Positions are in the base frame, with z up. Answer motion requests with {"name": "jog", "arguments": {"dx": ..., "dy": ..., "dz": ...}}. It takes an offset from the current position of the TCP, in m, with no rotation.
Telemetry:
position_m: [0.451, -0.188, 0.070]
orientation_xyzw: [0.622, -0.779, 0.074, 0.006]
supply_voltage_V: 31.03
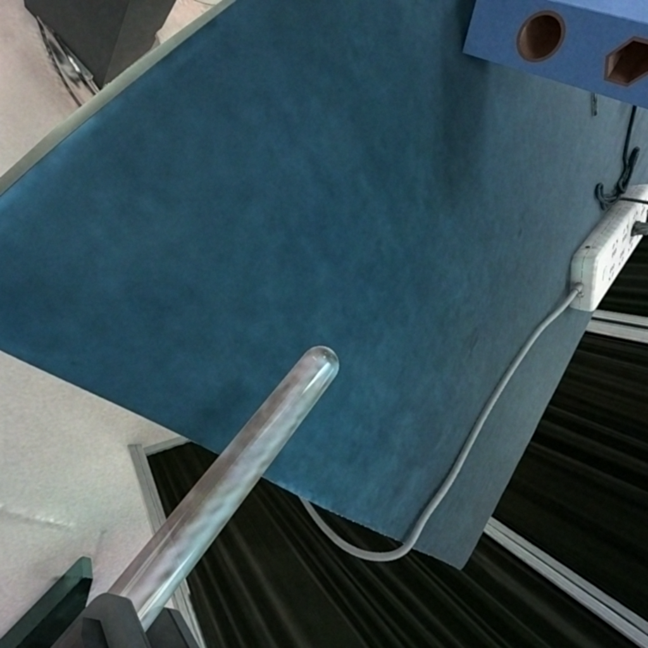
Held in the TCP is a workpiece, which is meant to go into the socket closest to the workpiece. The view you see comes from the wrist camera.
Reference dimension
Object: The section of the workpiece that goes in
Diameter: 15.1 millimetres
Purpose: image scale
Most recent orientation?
[0.622, -0.779, 0.074, 0.006]
